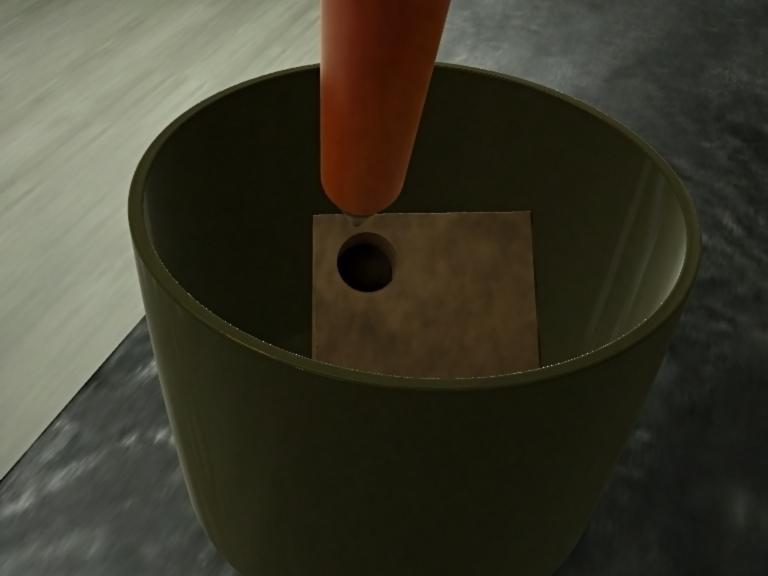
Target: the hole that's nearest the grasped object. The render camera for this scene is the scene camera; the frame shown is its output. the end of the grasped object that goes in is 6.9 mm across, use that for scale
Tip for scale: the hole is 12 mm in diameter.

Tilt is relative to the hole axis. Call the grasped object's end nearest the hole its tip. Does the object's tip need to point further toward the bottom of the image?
No
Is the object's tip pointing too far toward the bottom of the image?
Yes
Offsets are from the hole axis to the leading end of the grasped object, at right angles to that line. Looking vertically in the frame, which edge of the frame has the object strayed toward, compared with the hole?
The top edge
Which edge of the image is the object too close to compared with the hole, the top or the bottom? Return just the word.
top
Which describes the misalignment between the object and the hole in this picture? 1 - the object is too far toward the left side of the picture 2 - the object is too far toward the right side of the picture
1
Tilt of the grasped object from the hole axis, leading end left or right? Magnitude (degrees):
Right, 0.6 degrees
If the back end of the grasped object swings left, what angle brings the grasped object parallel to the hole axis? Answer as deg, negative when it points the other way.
-0.6
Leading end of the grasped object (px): (356, 222)
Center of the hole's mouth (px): (367, 262)
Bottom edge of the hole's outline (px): (367, 292)
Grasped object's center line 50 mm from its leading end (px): (373, 91)
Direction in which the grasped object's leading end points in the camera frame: [-0.07, 0.23, 0.97]
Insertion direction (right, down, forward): [-0.08, 0.14, 0.99]
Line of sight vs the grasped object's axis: 17.5 degrees
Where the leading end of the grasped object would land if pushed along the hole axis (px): (349, 252)
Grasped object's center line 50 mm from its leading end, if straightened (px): (378, 127)
